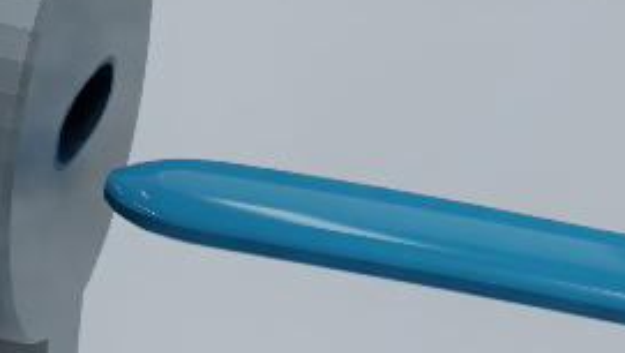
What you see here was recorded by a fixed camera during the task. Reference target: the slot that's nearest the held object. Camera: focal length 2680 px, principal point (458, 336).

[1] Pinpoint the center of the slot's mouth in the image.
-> (86, 112)
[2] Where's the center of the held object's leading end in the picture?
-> (109, 184)
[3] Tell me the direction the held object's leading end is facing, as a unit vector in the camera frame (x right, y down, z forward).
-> [-0.98, -0.18, 0.11]
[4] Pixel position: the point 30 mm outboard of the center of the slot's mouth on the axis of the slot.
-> (472, 191)
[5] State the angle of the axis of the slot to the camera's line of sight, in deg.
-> 76
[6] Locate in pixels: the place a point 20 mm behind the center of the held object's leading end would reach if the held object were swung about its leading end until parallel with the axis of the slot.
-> (364, 237)
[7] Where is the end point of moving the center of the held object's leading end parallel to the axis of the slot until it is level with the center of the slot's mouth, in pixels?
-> (77, 177)
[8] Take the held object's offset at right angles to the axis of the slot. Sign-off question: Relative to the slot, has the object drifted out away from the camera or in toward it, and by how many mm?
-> Out away from the camera, 1.4 mm
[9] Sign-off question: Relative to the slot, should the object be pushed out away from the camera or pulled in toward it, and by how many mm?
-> In toward the camera, 1.4 mm
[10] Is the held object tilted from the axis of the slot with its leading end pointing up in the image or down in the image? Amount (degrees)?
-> 1° down
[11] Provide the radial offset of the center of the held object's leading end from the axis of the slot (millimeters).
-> 5.2
